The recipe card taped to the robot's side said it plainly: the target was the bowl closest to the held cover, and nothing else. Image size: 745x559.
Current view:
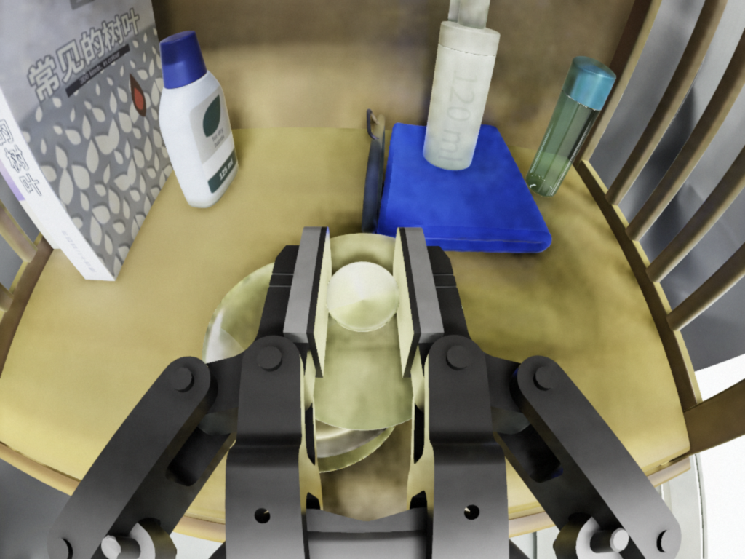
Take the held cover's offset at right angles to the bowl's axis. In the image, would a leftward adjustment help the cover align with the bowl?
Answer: Yes
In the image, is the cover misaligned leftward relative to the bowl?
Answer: No
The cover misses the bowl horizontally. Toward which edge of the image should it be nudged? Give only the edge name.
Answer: left
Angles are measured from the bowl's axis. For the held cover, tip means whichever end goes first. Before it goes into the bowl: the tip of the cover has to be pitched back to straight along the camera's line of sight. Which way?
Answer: Toward the lens
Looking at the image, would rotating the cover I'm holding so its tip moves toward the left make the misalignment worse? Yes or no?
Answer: No
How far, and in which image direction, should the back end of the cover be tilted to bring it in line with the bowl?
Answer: 4° to the right
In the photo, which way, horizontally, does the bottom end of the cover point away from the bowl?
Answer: Right
